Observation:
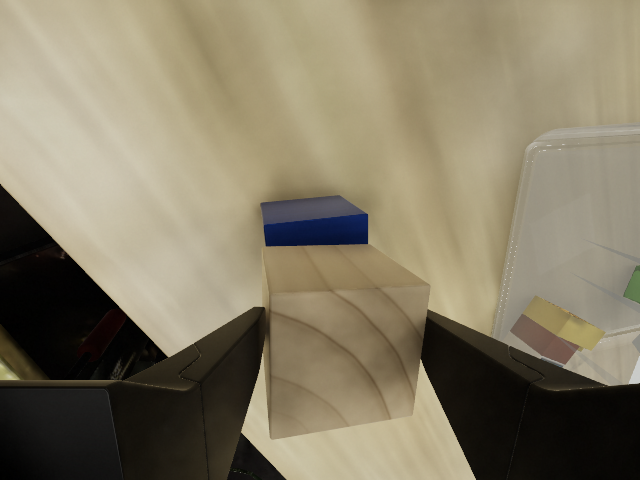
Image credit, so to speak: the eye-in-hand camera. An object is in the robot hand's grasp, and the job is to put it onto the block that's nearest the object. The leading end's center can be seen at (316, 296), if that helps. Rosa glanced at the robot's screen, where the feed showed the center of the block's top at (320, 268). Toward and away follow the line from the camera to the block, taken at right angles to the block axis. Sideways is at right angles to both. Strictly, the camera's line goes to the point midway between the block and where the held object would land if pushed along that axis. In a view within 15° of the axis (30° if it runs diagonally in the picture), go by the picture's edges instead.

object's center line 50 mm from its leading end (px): (350, 362)
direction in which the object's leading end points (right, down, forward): [-0.23, -0.25, 0.94]
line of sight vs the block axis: 28°
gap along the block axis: 10 mm
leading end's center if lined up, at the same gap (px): (325, 277)
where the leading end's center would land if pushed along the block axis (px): (312, 286)
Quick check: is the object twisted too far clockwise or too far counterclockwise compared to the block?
clockwise
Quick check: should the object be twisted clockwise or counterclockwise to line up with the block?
counterclockwise
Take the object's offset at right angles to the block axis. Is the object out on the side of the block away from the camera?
Yes
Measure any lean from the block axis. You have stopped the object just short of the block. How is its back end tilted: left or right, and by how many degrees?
Right, 2°
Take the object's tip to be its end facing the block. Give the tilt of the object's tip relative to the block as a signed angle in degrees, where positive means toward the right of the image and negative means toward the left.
-2°
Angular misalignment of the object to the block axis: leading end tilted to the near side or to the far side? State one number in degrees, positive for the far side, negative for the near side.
4
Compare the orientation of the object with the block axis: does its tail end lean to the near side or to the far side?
near side
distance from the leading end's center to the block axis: 10 mm
